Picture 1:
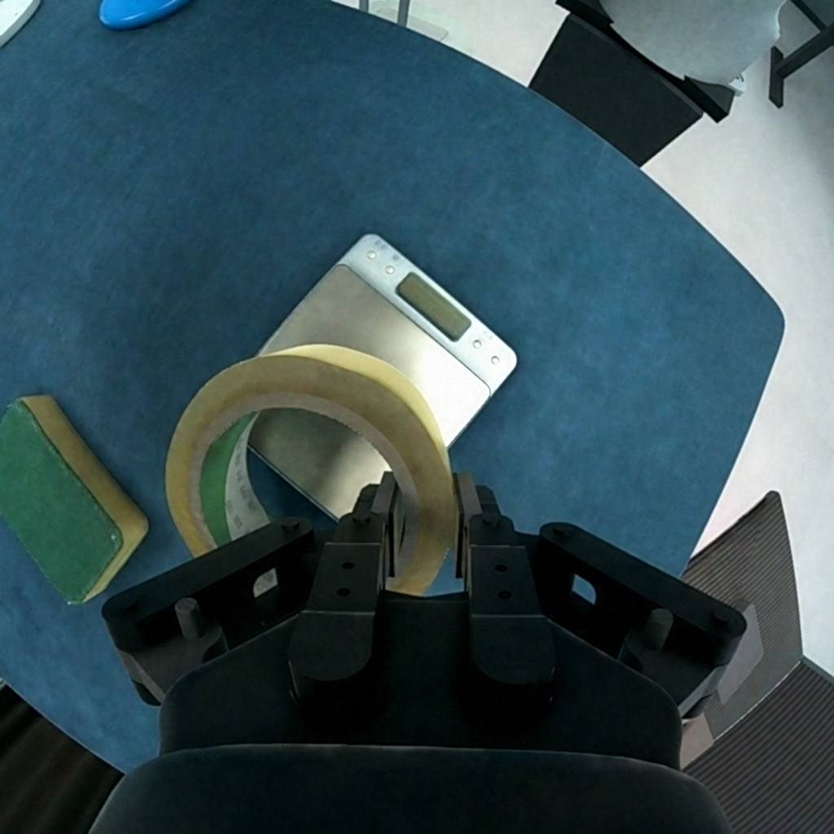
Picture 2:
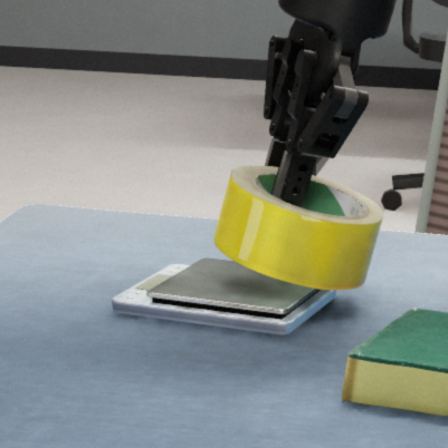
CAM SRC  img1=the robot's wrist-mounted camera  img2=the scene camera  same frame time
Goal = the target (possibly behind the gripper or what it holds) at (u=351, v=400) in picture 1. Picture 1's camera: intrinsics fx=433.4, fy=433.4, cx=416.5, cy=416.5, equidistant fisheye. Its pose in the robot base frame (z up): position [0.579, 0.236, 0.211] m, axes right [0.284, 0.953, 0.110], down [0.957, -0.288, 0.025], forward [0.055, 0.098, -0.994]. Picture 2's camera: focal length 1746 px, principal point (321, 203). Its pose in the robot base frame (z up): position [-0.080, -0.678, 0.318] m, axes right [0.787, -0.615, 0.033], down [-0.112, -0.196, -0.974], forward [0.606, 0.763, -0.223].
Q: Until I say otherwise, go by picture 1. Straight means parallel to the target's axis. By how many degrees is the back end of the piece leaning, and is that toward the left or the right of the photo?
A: 7°, toward the left.
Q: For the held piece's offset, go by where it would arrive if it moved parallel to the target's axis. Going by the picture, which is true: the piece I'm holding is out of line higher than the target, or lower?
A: lower
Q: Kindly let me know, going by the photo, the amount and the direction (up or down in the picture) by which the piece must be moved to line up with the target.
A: Up, 29.2 mm
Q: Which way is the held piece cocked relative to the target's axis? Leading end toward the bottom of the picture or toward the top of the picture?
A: Up
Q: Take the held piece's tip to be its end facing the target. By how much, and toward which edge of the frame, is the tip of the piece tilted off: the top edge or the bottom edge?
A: 12° toward the top edge
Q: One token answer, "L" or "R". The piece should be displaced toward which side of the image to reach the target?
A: R
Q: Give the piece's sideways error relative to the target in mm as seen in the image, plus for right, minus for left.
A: -10.9 mm
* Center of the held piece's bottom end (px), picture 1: (325, 468)
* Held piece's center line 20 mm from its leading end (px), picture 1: (314, 485)
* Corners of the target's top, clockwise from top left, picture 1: (340, 258), (496, 390), (367, 544), (210, 412)
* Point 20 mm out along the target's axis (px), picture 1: (349, 400)
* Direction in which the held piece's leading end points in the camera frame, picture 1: [0.02, -0.23, 0.97]
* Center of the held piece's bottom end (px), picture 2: (290, 258)
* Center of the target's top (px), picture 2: (242, 282)
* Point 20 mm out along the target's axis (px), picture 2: (243, 252)
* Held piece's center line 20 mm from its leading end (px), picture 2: (298, 230)
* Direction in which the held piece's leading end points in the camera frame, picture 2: [-0.27, 0.93, 0.26]
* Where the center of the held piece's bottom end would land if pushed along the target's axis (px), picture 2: (289, 283)
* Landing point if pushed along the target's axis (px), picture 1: (328, 462)
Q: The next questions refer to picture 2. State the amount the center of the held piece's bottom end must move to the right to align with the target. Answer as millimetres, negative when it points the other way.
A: -31.1
